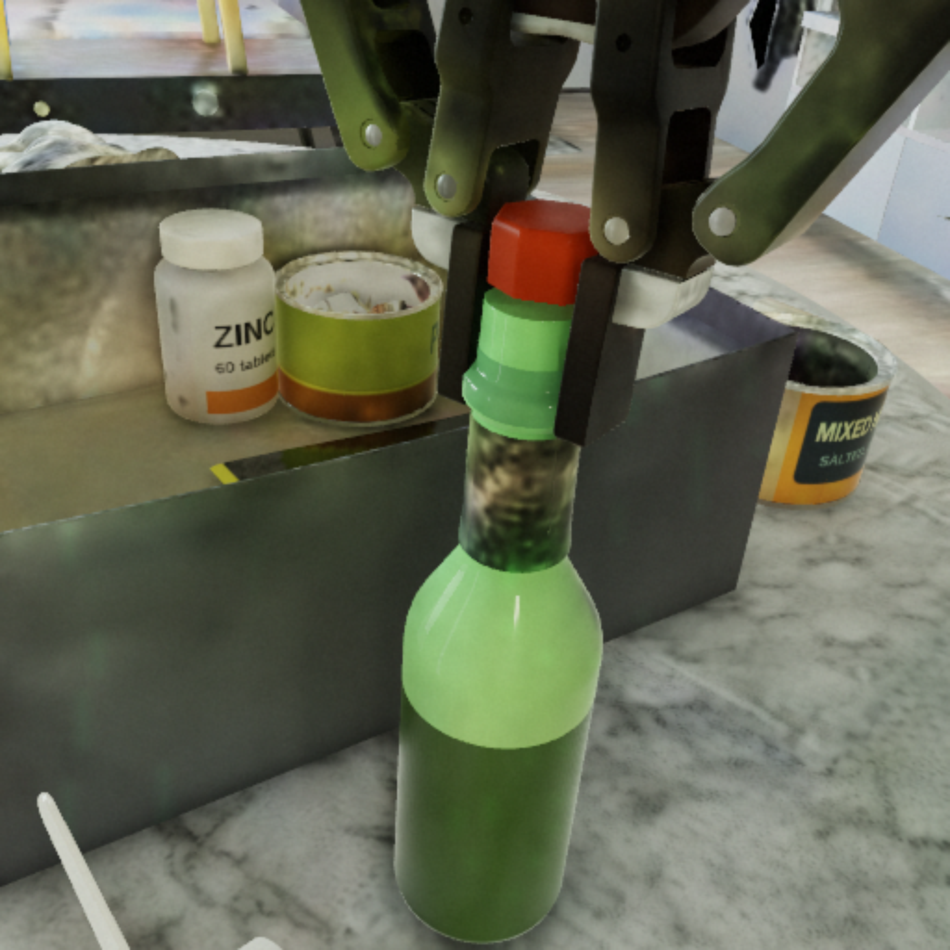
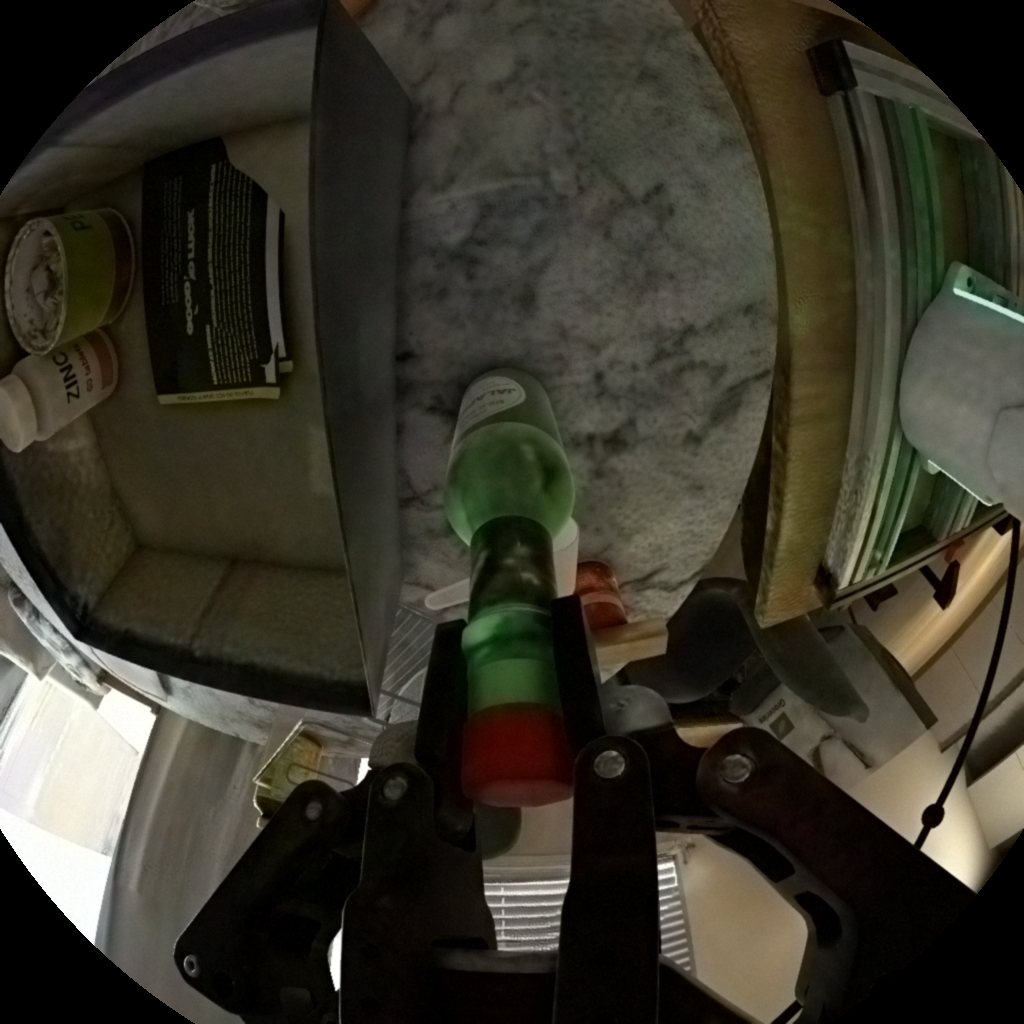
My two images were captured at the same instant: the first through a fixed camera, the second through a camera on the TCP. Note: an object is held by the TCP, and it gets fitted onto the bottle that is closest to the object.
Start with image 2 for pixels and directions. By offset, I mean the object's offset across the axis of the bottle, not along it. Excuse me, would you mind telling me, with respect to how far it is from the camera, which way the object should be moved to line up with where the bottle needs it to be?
Farther from the camera
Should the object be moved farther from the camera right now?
Yes
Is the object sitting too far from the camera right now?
No
